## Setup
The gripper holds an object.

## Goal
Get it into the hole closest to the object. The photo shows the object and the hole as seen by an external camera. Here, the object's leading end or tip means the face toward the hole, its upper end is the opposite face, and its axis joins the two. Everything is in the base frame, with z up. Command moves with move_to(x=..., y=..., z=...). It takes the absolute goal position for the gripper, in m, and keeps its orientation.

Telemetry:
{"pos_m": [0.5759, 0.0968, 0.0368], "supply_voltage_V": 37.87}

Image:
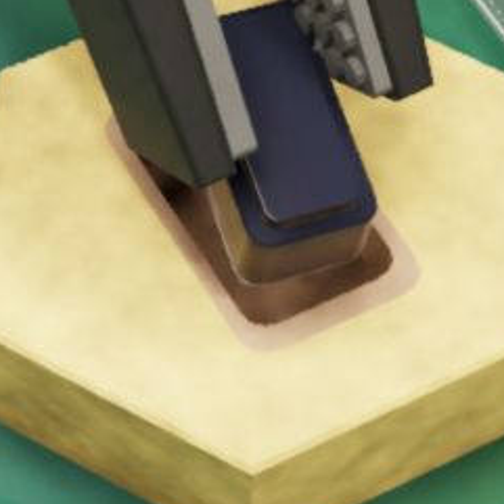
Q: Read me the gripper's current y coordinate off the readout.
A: 0.0968
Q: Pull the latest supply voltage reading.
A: 37.87 V
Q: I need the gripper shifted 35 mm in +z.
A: move_to(x=0.5759, y=0.0968, z=0.0718)
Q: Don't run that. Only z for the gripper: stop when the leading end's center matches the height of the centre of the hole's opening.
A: move_to(x=0.5759, y=0.0968, z=0.0309)
